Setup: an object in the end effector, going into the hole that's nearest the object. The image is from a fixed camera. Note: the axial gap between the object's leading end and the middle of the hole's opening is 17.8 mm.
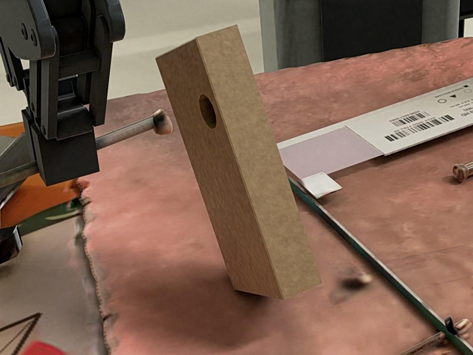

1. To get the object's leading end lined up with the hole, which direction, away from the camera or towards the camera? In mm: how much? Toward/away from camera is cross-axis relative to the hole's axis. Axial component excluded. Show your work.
Leading end at (168, 120), hole at (207, 111)
Gap along the axis ≈ 17.8 mm
Pushed straight in, it lands at (213, 104)
Its miss has a component of 7.8 px towards the camera
Scale that way ≈ 1.04 px/mm
Offset = 7.8 / 1.04 = 7.5 mm
=> 7.5 mm away

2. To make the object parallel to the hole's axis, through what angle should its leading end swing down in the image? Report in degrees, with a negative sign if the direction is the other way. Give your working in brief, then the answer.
Leading end at (168, 120)
50 mm back along its center line: (30, 173)
If it were straight, that would be at (30, 167)
The difference has a component of 5.9 px down in the image
At about 3.07 px/mm, that's 5.9 / 3.07 = 1.9 mm
Its rear end leans asin(1.9 / 50) = 2° that way, so its leading end points up in the image
=> +2

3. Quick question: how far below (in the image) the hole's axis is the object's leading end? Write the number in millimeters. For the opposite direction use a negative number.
-1.6

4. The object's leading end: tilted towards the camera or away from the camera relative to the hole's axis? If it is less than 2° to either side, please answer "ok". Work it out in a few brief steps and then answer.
If it were straight, the object would be seen about 71° from end-on
It's seen about 75° from end-on
Its rear end leans 75 - 71 = 4° away from the camera, so its leading end points towards the camera
=> towards
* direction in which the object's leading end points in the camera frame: [0.88, -0.37, 0.29]
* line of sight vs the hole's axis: 69°
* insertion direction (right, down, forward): [0.87, -0.33, 0.37]
